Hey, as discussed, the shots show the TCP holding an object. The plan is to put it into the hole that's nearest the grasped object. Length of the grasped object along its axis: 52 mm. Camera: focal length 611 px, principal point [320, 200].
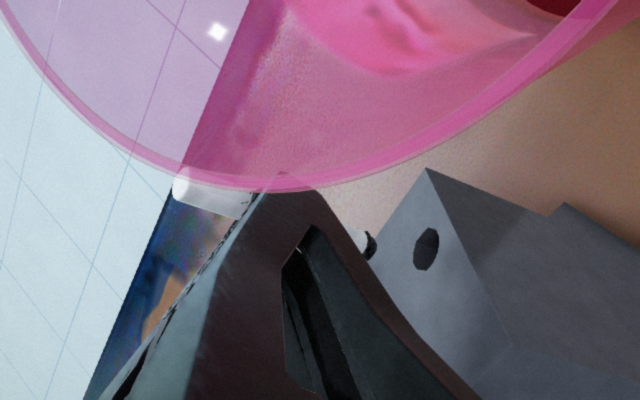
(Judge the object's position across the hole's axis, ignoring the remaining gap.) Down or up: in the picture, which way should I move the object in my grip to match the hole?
up

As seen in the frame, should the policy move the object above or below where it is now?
Above

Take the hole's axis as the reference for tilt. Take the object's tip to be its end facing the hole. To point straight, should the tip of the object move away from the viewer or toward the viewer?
toward

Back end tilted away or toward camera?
toward

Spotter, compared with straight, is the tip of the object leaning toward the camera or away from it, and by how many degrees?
Away from the camera, 16°

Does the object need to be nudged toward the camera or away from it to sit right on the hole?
Away from it

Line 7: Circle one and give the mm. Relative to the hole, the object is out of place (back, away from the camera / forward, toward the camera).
Forward, toward the camera, 3.2 mm
